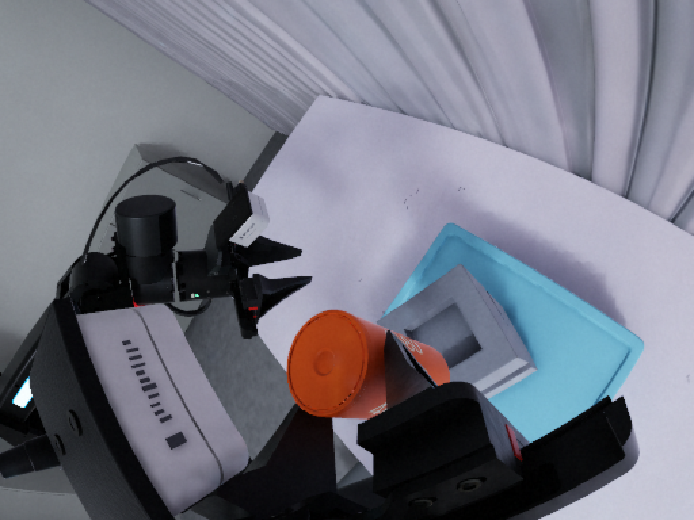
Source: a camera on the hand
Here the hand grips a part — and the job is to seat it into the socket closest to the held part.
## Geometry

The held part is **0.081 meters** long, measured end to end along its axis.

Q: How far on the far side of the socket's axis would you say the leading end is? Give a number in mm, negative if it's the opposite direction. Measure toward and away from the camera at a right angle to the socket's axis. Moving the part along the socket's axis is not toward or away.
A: -15.9
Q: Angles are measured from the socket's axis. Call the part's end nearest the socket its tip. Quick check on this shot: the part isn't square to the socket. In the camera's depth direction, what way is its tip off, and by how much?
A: Toward the camera, 4°
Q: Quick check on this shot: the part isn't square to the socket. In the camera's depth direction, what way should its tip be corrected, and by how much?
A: Away from the camera, 4°
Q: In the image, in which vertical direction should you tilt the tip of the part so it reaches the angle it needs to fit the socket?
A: Up
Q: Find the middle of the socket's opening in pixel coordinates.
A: (440, 338)
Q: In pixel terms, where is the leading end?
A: (414, 381)
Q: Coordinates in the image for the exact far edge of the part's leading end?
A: (383, 373)
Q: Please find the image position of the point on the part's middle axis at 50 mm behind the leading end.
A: (366, 371)
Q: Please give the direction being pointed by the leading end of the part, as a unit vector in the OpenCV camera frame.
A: [0.62, 0.37, 0.69]
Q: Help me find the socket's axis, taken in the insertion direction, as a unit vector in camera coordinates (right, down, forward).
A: [0.57, 0.31, 0.76]
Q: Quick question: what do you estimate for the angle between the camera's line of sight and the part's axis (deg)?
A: 28°
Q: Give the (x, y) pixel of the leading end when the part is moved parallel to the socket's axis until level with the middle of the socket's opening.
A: (450, 382)
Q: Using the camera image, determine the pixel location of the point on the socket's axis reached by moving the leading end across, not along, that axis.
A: (402, 325)
